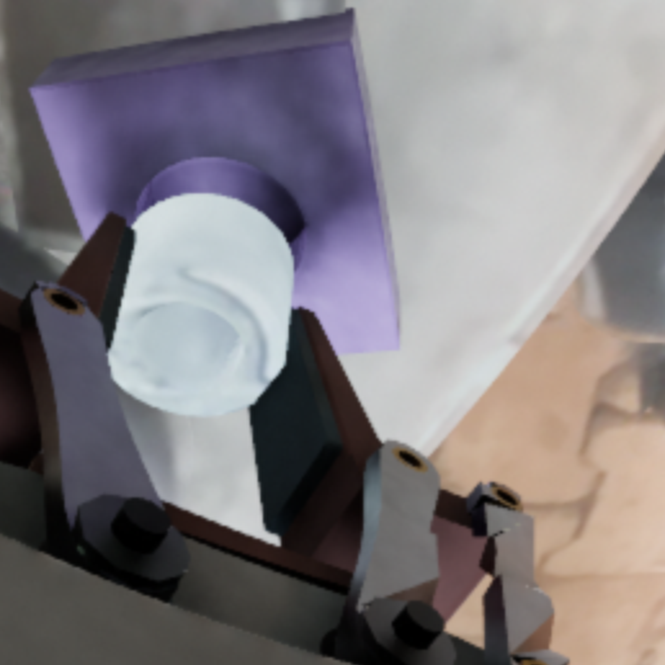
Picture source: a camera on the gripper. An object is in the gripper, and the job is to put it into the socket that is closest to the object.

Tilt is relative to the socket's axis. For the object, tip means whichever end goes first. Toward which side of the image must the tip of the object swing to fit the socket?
Right

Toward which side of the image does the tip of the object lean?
Left

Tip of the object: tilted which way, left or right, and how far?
2° to the left

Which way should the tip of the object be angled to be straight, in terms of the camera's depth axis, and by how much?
Toward the camera, 3°

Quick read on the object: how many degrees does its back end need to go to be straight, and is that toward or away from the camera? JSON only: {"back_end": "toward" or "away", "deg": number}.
{"back_end": "away", "deg": 3}

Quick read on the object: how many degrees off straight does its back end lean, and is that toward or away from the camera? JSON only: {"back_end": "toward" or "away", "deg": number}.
{"back_end": "toward", "deg": 3}
